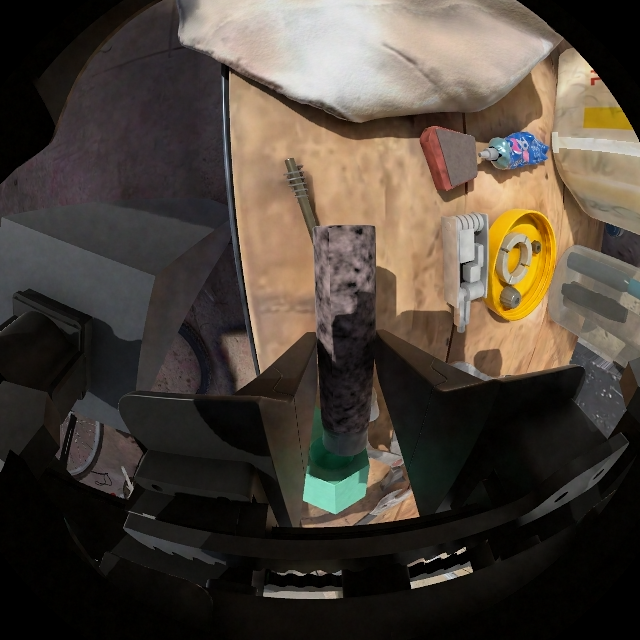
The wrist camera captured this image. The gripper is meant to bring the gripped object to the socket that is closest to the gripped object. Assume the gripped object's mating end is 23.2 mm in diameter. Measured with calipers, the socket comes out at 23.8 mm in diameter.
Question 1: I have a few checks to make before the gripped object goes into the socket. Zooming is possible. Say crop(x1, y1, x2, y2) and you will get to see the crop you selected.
crop(220, 230, 480, 490)
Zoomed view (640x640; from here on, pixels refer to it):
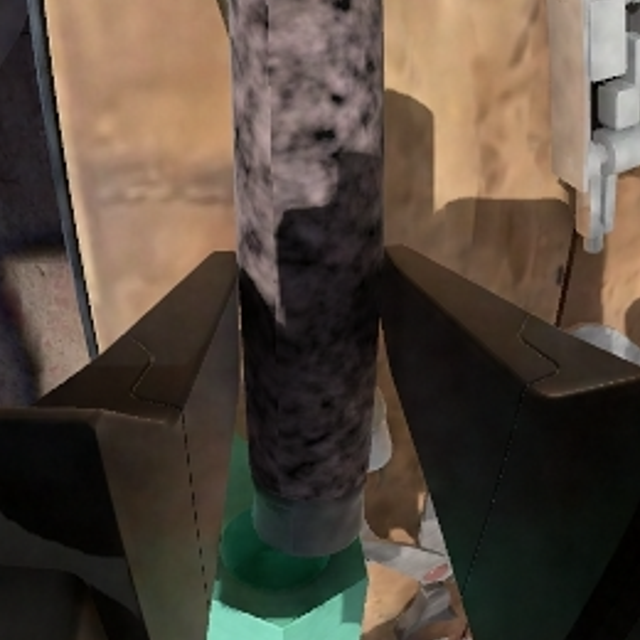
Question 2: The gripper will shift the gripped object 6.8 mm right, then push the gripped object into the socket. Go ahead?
Not yet. That move goes the wrong way. Swing the gripped object's rear end 9 deg towards the camera, pivoting on its leading end. Shift the gripped object 6.8 mm left. Then push it straight in.
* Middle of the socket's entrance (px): [275, 545]
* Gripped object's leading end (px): [308, 521]
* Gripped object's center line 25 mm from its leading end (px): [309, 423]
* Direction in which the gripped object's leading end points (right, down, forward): [0.04, 0.95, 0.30]
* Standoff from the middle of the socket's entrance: 8.3 mm
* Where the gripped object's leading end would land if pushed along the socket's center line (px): [307, 545]
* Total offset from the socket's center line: 6.8 mm
